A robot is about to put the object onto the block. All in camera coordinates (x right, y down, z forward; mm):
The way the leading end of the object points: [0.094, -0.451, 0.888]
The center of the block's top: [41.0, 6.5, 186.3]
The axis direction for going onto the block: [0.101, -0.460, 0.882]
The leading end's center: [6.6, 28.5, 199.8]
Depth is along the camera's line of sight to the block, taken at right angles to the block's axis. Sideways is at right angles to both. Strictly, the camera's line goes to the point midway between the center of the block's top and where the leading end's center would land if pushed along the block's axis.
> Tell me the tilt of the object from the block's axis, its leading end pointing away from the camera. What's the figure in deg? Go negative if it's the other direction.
1
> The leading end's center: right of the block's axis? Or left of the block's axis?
left
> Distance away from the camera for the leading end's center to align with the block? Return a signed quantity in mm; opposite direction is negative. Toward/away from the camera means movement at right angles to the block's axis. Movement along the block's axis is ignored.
-23.3
